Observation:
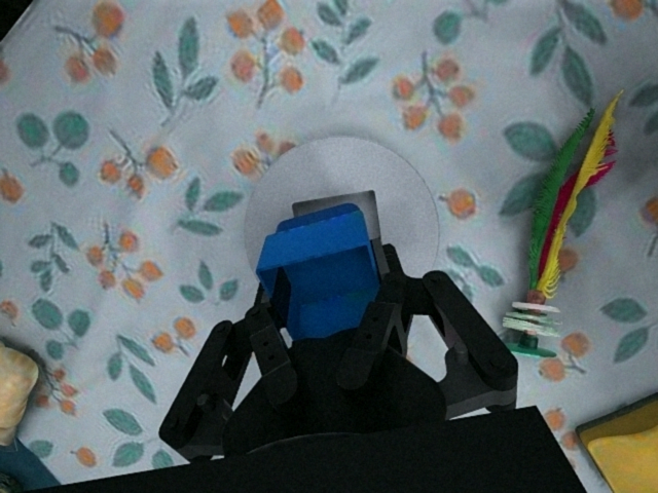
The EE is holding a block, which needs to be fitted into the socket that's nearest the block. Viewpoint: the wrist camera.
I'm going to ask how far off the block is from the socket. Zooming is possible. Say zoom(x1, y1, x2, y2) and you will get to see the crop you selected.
zoom(220, 150, 400, 330)
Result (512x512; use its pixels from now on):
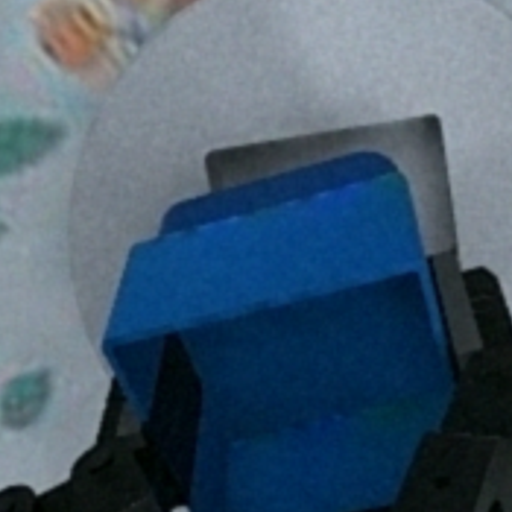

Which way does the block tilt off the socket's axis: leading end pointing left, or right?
Left

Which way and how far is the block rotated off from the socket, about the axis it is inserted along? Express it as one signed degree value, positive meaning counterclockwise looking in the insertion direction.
+6.2°

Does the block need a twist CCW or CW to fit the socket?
It needs a 6.2° twist CW.

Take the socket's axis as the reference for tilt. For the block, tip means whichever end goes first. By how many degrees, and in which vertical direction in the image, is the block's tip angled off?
21.8° up

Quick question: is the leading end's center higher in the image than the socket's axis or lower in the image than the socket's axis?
Lower

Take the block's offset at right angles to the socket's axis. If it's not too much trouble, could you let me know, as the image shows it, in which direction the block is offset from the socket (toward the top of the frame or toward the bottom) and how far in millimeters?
Toward the bottom of the frame, 4.8 mm

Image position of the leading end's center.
(305, 278)

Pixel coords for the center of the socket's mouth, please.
(338, 250)

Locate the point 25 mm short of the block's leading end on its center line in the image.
(306, 339)

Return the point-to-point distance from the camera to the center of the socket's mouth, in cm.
23.2 cm

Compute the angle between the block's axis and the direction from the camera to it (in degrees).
32.6

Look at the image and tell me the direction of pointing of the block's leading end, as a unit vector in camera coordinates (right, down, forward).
[-0.02, -0.53, 0.85]

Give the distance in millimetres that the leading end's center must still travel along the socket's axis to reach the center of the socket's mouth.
Can't tell exactly when looking along the axis: probably 0 to 23 mm. A look from the side would settle it.

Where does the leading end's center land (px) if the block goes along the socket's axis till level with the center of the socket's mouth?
(310, 268)

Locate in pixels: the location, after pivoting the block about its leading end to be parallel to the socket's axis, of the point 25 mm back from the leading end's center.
(293, 300)
